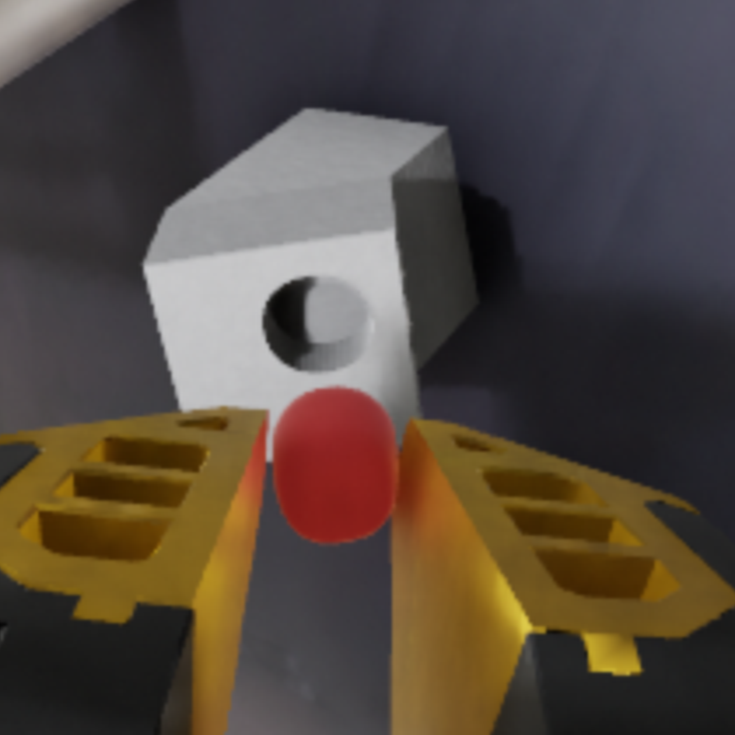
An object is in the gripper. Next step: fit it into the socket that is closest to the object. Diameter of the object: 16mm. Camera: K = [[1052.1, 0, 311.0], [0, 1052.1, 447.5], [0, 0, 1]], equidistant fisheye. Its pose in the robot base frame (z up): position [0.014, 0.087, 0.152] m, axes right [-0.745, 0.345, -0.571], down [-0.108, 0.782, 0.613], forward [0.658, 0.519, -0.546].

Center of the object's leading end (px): (334, 442)
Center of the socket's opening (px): (317, 325)
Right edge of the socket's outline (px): (374, 327)
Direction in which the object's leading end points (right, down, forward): [0.01, -0.39, 0.92]
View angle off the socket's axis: 28 degrees
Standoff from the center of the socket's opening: 34 mm
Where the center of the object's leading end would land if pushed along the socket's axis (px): (337, 323)
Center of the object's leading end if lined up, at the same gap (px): (311, 444)

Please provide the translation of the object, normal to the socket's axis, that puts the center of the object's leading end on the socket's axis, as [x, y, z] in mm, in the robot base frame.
[2.4, -0.7, 1.7]

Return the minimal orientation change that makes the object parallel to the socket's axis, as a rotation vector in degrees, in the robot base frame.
[-8, 5, -6]

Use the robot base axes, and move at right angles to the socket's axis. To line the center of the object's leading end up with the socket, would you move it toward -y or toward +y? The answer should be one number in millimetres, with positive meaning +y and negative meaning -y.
-1

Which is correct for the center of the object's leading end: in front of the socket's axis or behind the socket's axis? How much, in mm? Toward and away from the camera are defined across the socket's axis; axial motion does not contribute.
0 mm

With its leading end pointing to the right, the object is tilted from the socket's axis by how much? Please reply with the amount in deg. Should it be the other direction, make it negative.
-1

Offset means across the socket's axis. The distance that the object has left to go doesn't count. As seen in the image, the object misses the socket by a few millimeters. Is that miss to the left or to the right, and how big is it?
To the right, 3 mm

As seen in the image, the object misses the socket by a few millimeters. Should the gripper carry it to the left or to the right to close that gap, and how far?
To the left, 3 mm

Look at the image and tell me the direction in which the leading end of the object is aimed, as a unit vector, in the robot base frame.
[0.64, 0.17, -0.75]

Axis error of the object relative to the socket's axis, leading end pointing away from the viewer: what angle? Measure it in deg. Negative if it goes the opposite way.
+11

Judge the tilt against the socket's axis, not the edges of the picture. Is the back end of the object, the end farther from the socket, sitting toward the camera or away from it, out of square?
Toward the camera
